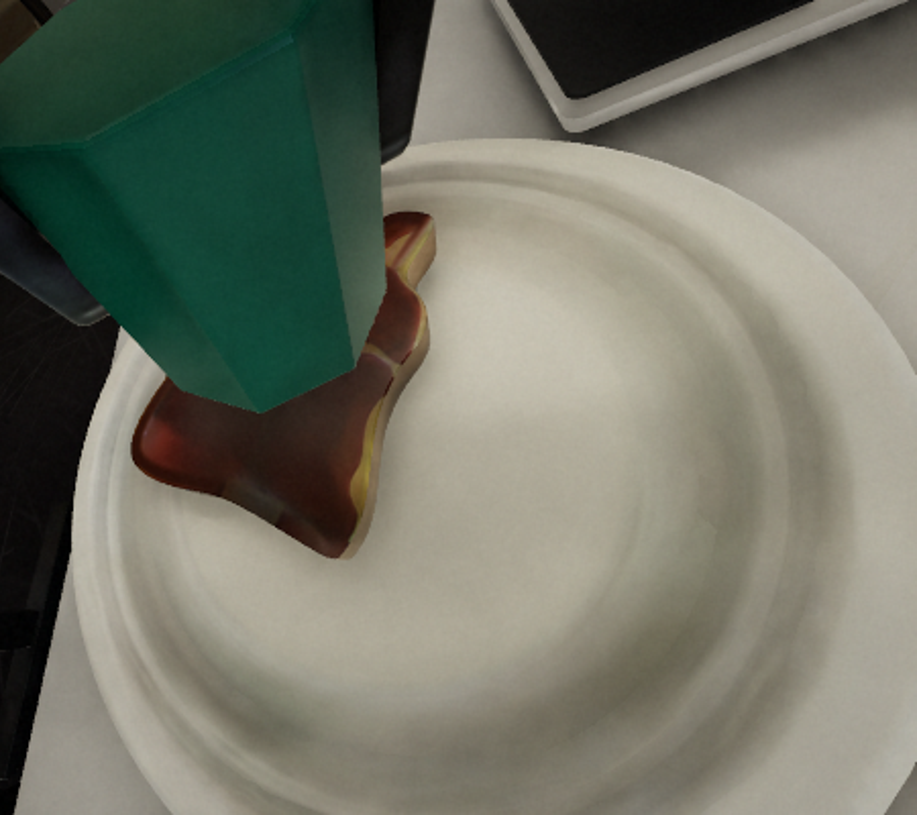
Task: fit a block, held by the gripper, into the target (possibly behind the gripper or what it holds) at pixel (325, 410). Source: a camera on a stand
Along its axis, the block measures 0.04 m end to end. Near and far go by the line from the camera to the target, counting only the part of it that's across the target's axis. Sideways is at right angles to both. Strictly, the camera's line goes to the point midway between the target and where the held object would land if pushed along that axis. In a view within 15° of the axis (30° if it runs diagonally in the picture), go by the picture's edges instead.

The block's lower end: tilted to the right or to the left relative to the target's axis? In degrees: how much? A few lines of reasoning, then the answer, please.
Lower end at (266, 312)
30 mm back along its center line: (190, 134)
If it were straight, that would be at (150, 163)
The difference has a component of 49.6 px to the right
At about 9.11 px/mm, that's 49.6 / 9.11 = 5.4 mm
Its upper end leans asin(5.4 / 30) = 10° that way, so its lower end points to the left
=> 10° left

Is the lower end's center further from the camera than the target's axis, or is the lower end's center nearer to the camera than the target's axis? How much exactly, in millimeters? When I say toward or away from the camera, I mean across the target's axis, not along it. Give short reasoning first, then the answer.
Lower end at (266, 312), target at (325, 410)
Gap along the axis ≈ 23.2 mm
Pushed straight in, it lands at (312, 370)
Its miss has a component of 38.8 px further from the camera
Scale that way ≈ 3.95 px/mm
Offset = 38.8 / 3.95 = 9.8 mm
=> 9.8 mm further
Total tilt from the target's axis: 11°
